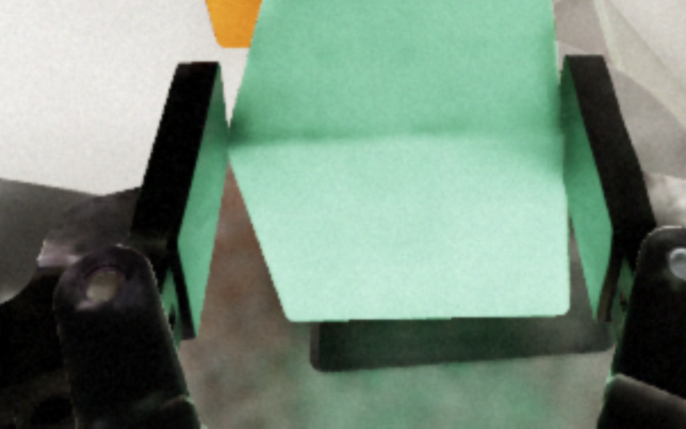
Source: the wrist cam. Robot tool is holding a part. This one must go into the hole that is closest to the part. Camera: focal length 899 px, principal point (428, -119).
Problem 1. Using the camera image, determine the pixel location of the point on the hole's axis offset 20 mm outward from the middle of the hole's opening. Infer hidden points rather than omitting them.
(449, 178)
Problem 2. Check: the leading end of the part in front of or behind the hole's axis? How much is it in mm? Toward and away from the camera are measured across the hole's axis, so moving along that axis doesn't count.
3.6 mm behind
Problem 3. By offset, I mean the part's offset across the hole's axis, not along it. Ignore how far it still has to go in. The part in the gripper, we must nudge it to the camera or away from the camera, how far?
To the camera, 3.6 mm.
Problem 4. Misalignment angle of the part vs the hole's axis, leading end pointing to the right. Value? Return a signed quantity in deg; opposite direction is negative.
+4
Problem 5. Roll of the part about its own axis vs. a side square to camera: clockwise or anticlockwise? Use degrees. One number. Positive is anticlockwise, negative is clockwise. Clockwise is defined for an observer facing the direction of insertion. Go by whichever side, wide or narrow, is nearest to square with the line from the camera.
-14
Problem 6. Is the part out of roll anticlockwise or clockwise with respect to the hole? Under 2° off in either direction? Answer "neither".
Clockwise
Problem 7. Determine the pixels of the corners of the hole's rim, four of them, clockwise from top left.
(321, 133), (571, 114), (620, 350), (306, 374)
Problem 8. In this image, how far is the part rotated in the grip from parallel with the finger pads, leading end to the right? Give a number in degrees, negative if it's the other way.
+9
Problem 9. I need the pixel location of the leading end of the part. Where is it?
(430, 204)
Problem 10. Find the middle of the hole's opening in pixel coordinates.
(454, 229)
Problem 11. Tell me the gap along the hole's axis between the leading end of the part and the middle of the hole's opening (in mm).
5.3
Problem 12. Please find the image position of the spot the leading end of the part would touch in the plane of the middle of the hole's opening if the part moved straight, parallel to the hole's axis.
(432, 217)
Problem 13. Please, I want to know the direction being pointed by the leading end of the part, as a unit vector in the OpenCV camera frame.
[0.14, 0.79, 0.60]
